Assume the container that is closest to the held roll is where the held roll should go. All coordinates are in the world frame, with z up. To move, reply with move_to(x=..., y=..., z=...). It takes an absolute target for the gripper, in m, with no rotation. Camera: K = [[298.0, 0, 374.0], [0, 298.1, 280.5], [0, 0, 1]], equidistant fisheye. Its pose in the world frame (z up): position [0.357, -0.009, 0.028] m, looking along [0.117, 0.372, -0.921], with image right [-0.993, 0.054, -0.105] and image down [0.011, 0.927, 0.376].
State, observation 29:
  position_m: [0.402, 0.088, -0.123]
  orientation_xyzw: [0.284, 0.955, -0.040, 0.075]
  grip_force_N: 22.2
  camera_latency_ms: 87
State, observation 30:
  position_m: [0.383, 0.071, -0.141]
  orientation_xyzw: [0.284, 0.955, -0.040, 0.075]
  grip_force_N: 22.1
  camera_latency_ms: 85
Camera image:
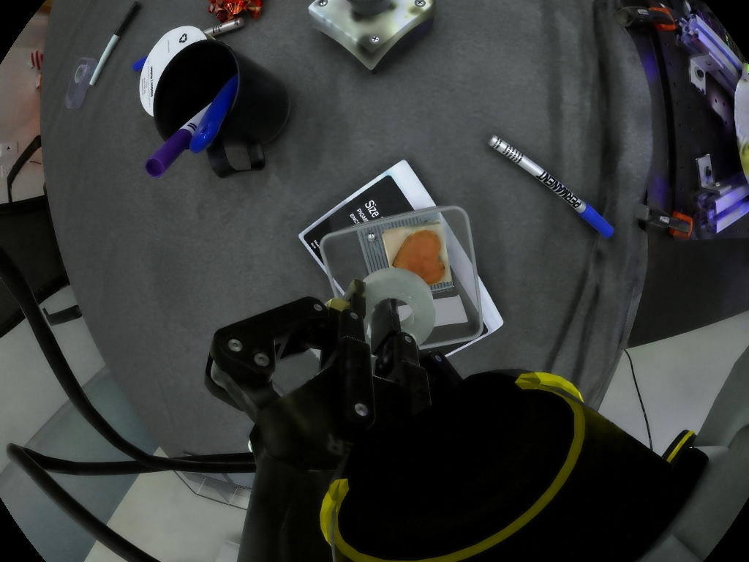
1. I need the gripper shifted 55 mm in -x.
move_to(x=0.328, y=0.071, z=-0.141)

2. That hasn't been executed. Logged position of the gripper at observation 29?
[0.402, 0.088, -0.123]

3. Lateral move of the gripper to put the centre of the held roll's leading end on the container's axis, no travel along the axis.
move_to(x=0.375, y=0.062, z=-0.141)
